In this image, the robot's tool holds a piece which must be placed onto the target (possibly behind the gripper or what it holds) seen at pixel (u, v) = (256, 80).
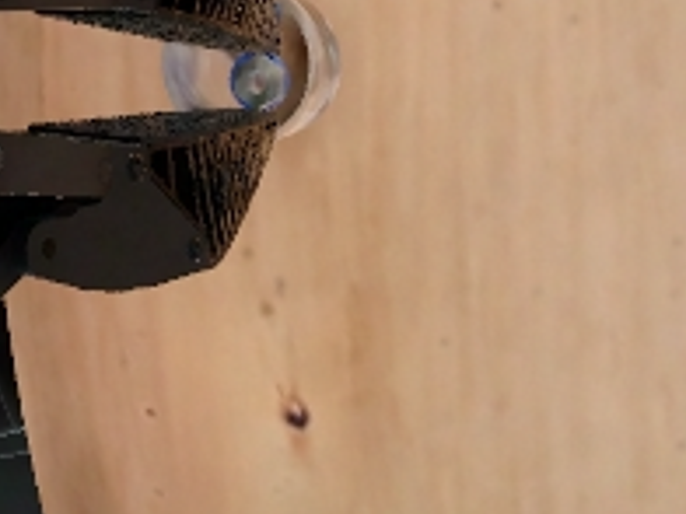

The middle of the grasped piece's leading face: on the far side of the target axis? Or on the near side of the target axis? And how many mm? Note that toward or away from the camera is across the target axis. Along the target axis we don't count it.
8.5 mm to the near side

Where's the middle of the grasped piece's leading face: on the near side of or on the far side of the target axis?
Near side

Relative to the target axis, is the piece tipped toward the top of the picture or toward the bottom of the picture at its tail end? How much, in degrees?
Hard to tell from this view: somewhere between 25 deg up and 18 deg down. A closer look or another angle would help.

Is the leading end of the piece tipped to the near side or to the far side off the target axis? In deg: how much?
Can't tell exactly from this view: probably between 12 deg to the near side and 35 deg to the far side. I'd look again from closer, or from another side.

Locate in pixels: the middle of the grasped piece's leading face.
[263, 82]

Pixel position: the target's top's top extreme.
[257, 50]

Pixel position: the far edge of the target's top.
[228, 79]

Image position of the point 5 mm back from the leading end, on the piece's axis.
[256, 81]

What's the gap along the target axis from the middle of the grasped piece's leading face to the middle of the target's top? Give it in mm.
Hard to tell at this size: about 5 to 29 mm. A closer look would help.

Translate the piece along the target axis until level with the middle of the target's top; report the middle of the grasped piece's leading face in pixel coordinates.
[286, 82]
